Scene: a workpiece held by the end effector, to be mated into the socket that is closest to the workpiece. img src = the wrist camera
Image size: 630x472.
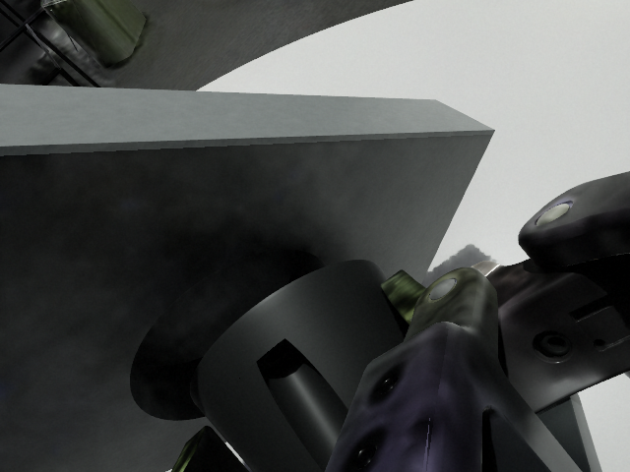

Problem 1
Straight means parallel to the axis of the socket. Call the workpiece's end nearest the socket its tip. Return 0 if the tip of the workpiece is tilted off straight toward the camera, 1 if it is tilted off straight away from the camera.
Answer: 0

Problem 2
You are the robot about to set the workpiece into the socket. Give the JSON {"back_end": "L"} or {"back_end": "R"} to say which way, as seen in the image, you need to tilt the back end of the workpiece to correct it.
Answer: {"back_end": "R"}

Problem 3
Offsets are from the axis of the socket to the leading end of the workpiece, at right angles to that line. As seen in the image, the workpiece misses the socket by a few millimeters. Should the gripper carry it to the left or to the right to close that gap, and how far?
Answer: To the left, 11.7 mm

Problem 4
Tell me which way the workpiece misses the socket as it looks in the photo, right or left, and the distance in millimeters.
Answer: Right, 11.7 millimeters
